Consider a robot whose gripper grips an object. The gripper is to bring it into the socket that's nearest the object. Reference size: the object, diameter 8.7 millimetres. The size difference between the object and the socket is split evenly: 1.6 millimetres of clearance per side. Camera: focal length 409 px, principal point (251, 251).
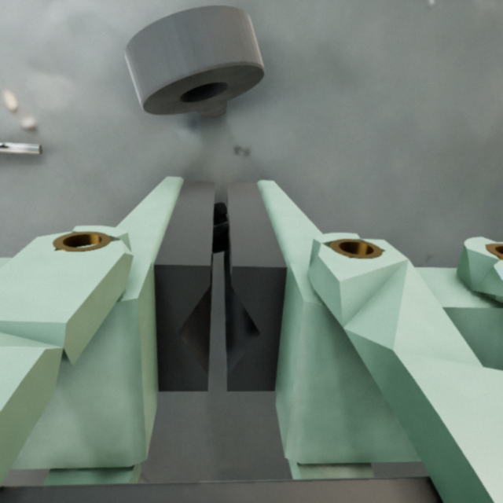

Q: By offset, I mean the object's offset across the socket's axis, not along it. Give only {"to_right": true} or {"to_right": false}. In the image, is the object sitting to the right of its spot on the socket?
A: {"to_right": false}

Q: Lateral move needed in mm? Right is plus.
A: 5 mm

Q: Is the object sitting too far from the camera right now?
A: Yes
